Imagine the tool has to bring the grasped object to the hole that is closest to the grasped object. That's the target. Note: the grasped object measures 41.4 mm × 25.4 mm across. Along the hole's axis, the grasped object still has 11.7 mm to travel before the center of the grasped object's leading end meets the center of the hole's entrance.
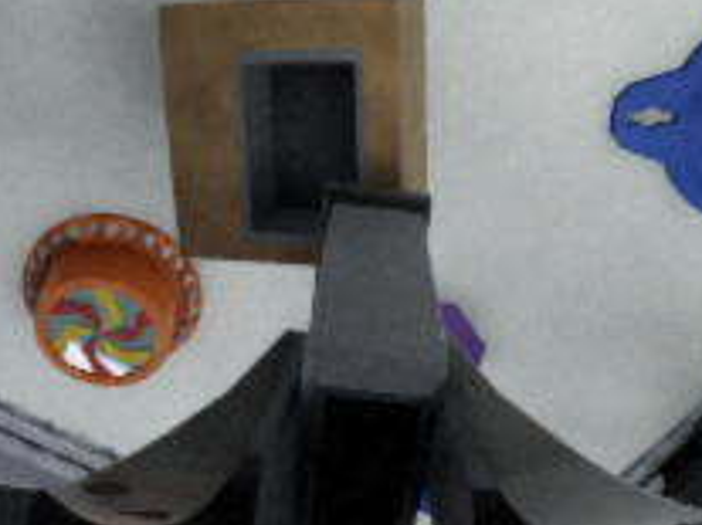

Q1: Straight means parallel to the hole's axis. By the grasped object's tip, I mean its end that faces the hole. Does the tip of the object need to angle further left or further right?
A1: Further right
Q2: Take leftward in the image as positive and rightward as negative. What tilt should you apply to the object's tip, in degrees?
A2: -12°
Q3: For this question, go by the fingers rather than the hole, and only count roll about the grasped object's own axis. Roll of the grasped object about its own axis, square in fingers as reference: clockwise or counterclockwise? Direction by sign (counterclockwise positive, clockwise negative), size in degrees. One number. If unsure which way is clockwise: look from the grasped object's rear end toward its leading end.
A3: -7
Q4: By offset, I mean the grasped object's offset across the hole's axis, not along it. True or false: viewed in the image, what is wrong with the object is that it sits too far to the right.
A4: True
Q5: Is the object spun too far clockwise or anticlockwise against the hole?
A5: clockwise
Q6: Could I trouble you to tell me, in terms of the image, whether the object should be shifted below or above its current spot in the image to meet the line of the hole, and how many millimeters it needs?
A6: Above, 25.8 mm
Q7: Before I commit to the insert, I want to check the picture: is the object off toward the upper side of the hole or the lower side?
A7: It's off toward the lower side in the picture.
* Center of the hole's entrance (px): (300, 150)
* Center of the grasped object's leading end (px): (368, 266)
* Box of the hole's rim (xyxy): [240, 62, 359, 237]
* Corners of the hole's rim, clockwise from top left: (240, 63), (354, 62), (359, 237), (252, 231)
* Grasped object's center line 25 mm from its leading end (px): (367, 308)
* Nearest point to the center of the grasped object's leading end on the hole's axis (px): (286, 162)
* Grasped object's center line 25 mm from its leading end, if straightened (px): (344, 309)
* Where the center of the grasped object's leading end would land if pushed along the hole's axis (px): (377, 250)
